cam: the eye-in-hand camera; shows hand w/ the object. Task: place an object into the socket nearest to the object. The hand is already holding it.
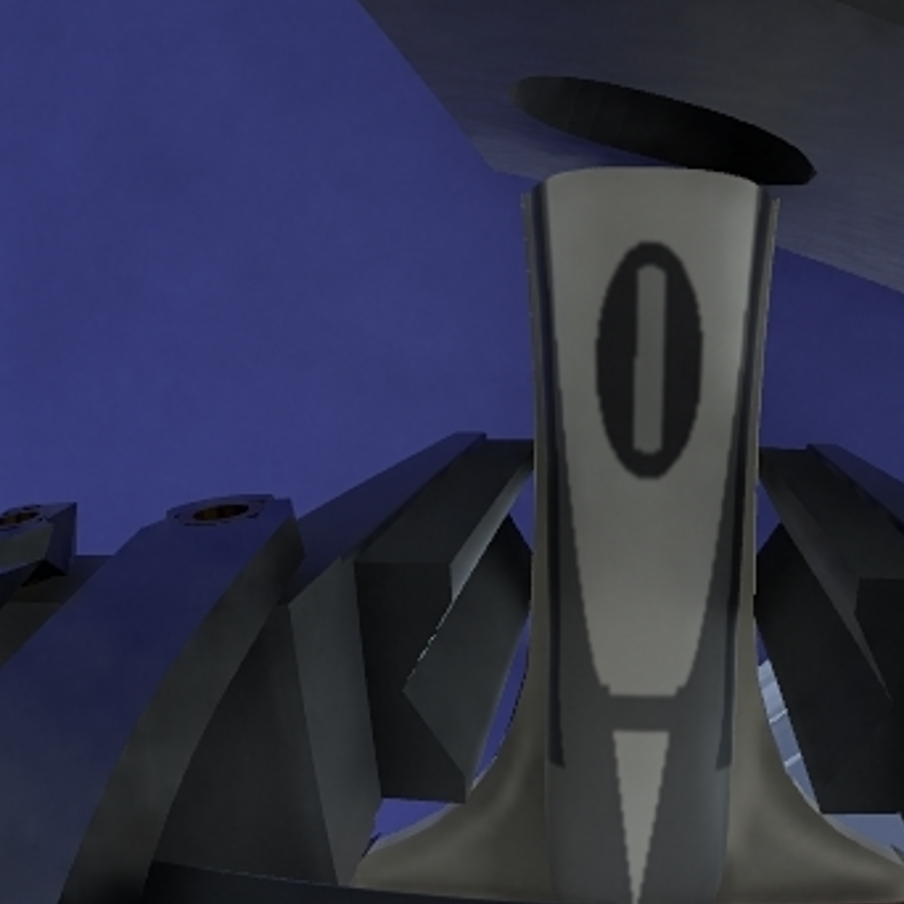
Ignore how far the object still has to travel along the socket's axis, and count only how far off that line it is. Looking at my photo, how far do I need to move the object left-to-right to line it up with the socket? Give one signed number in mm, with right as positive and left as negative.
-1.2 mm

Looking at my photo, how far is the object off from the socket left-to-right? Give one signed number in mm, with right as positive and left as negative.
+1.2 mm

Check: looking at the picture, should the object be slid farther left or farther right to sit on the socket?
Farther left

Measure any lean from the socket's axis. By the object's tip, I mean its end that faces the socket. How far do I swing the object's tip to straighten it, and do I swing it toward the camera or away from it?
11°, toward the camera

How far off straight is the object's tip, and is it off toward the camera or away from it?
11°, away from the camera

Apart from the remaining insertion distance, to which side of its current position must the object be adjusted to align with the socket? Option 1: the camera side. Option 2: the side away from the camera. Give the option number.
1

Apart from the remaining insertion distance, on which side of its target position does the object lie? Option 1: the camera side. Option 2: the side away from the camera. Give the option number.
2

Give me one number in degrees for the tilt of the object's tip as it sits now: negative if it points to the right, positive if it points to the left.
+14°

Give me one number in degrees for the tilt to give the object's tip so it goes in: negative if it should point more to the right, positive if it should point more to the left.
-14°
